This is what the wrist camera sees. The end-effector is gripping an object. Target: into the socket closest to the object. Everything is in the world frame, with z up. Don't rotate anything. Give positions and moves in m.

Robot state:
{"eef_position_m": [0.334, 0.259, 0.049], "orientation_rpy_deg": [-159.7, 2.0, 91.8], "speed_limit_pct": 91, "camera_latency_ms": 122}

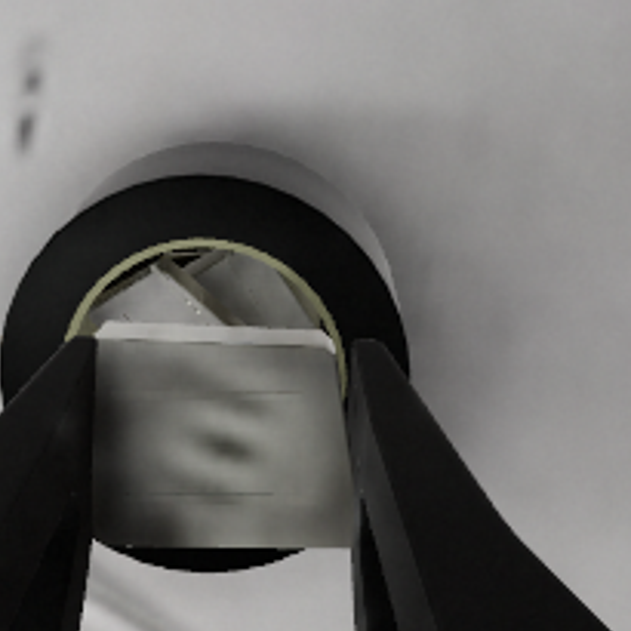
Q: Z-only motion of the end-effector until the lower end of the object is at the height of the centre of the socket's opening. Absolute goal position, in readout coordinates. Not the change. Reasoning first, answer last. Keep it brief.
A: Now at [0.334, 0.259, 0.049]
Move by [0.000, 0.000, -0.025]
x: 0.334 + 0.000 = 0.334
y: 0.259 + 0.000 = 0.259
z: 0.049 - 0.025 = 0.024
=> [0.334, 0.259, 0.024]
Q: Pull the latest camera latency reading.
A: 122 ms
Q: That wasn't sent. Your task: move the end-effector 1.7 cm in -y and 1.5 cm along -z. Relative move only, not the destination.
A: [0.000, -0.017, -0.015]
